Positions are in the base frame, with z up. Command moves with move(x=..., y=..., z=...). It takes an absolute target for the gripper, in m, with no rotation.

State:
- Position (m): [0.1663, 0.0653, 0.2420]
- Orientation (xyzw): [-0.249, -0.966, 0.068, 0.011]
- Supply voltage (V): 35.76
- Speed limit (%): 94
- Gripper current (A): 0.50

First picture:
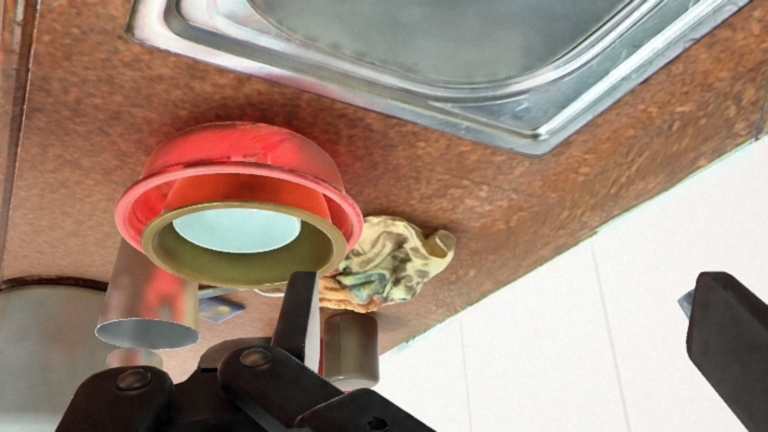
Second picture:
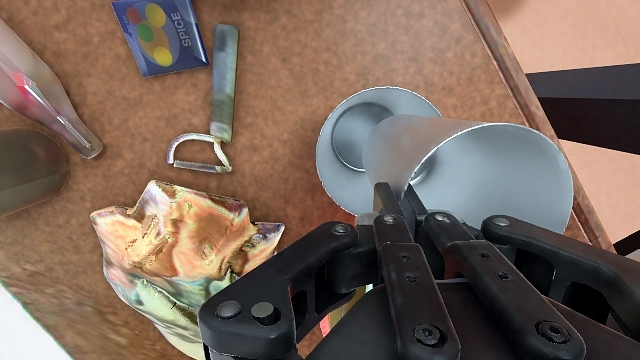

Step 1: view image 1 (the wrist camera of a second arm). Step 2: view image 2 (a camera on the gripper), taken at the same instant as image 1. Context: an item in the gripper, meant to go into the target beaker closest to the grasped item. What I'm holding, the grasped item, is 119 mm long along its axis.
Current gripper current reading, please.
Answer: 0.50 A
